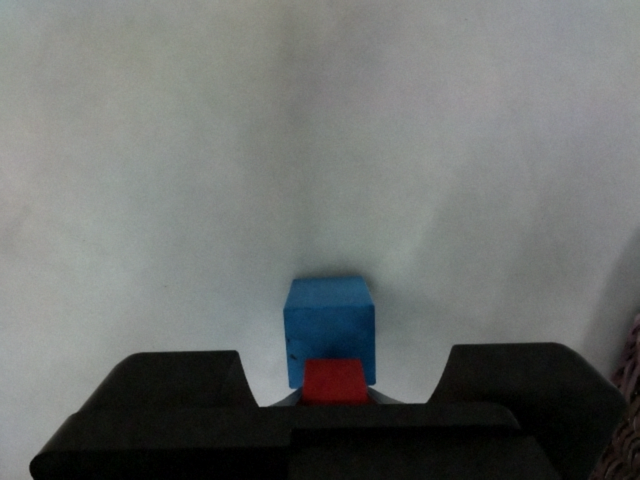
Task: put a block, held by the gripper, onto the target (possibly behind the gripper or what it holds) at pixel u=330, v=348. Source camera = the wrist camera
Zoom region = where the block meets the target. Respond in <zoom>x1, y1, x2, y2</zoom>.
<zoom>230, 240, 470, 480</zoom>
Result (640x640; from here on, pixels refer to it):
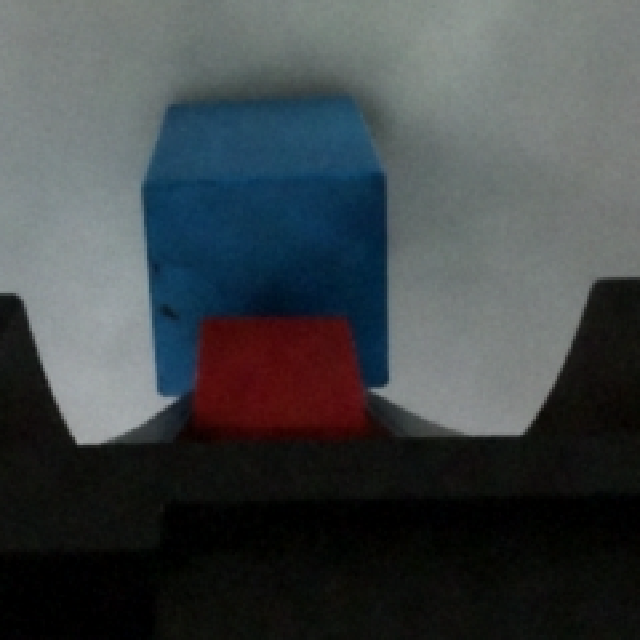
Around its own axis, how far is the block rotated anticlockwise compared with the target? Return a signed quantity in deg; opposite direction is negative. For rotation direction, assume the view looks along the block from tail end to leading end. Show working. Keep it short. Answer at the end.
Across its leading end, its midline runs from (202, 381) to (347, 381)
Matched to the target, that would run from (202, 384) to (347, 378)
So it's rolled about 2° clockwise
=> -2
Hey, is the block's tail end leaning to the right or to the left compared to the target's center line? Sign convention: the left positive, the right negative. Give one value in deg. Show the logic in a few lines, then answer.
Leading end at (274, 381)
10 mm back along its center line: (276, 419)
If it were straight, that would be at (276, 417)
The difference has a component of 0.1 px to the left
At about 5.4 px/mm, that's 0.1 / 5.4 = 0.0 mm
Its tail end leans asin(0.0 / 10) = 0° that way
=> 0
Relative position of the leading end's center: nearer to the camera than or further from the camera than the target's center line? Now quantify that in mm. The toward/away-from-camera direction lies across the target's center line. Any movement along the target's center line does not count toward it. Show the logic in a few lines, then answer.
Leading end at (274, 381), target at (268, 289)
Gap along the axis ≈ 9.7 mm
Pushed straight on, it lands at (273, 350)
Its miss has a component of 60.8 px further from the camera
Scale that way ≈ 4.33 px/mm
Offset = 60.8 / 4.33 = 14.0 mm
=> Further, 14.0 mm
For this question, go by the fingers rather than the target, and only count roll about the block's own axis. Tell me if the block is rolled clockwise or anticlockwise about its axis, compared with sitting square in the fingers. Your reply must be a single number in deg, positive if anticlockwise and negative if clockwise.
-1
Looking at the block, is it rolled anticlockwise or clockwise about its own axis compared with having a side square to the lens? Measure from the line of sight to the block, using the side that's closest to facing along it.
Clockwise
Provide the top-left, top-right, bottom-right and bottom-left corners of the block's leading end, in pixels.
(200, 315), (348, 314), (345, 444), (204, 445)
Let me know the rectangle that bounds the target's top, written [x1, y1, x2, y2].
[138, 171, 391, 400]
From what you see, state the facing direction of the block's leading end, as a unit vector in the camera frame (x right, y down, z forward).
[0.01, -0.23, 0.97]
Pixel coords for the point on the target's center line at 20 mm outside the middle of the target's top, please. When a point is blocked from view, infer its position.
(270, 351)
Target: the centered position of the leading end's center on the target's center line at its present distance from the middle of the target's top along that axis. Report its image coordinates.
(269, 317)
